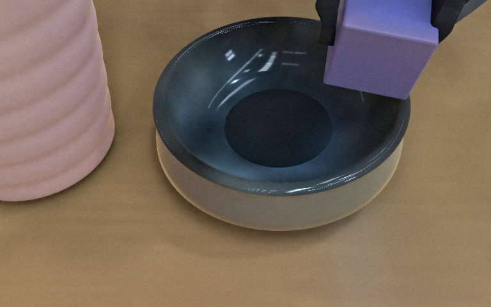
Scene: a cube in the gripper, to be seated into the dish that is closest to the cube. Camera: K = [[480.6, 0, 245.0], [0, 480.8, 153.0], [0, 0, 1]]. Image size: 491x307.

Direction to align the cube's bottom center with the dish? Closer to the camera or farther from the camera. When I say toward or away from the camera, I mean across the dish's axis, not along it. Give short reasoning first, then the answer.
Bottom at [366, 63], dish at [279, 89]
Gap along the axis ≈ 6.9 mm
Pushed straight in, it lands at [363, 77]
Its miss has a component of 22.3 px farther from the camera
Scale that way ≈ 1.78 px/mm
Offset = 22.3 / 1.78 = 12.5 mm
Answer: closer
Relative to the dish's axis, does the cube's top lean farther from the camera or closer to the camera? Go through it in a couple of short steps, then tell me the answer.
Bottom at [366, 63]
20 mm back along its center line: [384, 22]
If it were straight, that would be at [377, 15]
The difference has a component of 4.7 px closer to the camera
At about 1.72 px/mm, that's 4.7 / 1.72 = 2.7 mm
Its top leans asin(2.7 / 20) = 8° that way, so its bottom points farther from the camera
Answer: closer
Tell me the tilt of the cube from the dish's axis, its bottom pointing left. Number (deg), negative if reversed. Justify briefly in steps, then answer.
Bottom at [366, 63]
20 mm back along its center line: [384, 22]
If it were straight, that would be at [377, 15]
The difference has a component of 7.0 px right
At about 3.08 px/mm, that's 7.0 / 3.08 = 2.3 mm
Its top leans asin(2.3 / 20) = 7° that way, so its bottom points left
Answer: 7
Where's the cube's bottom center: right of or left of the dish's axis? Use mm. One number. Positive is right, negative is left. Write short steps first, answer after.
Bottom at [366, 63], dish at [279, 89]
Gap along the axis ≈ 6.9 mm
Pushed straight in, it lands at [363, 77]
Its miss has a component of 81.0 px right
Scale that way ≈ 2.7 px/mm
Offset = 81.0 / 2.7 = 30.0 mm
Answer: 30.0
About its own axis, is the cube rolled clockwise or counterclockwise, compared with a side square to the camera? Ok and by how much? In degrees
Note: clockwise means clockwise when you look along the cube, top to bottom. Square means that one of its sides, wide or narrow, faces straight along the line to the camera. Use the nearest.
counterclockwise, 13°
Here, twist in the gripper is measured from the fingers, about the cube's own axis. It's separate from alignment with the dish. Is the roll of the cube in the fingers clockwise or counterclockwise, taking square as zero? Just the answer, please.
clockwise
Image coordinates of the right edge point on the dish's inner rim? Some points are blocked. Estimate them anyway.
[398, 104]
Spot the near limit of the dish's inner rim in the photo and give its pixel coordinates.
[258, 180]
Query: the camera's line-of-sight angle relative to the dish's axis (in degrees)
48°
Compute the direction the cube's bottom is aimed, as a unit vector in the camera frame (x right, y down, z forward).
[-0.08, 0.52, 0.85]
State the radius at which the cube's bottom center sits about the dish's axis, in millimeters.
32.5 mm
